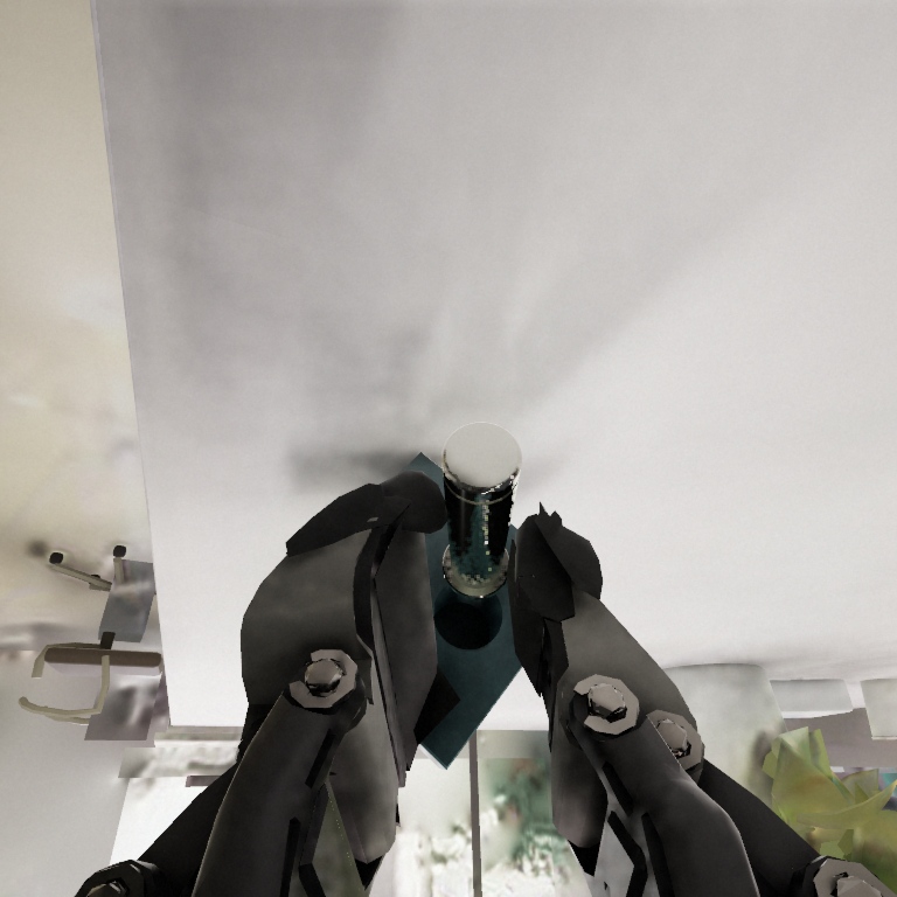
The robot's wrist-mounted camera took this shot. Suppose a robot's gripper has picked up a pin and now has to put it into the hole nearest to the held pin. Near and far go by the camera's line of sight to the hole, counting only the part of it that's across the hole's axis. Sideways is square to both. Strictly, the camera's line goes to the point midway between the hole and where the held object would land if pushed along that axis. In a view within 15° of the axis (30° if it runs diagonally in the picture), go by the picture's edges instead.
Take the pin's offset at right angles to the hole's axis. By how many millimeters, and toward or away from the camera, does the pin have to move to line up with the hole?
6.5 mm toward the camera.

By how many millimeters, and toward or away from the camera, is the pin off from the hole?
6.5 mm away from the camera.

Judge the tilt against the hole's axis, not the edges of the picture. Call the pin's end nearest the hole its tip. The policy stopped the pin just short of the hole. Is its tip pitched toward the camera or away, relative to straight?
Its tip is pitched away from the camera.

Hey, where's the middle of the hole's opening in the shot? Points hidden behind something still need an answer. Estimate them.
(467, 613)

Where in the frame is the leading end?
(476, 566)

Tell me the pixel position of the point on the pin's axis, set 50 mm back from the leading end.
(480, 478)

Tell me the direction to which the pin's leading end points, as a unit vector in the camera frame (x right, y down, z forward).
[0.03, 0.47, 0.88]

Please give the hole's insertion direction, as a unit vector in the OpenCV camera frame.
[-0.07, 0.49, 0.87]

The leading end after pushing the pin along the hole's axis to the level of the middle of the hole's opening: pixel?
(468, 586)
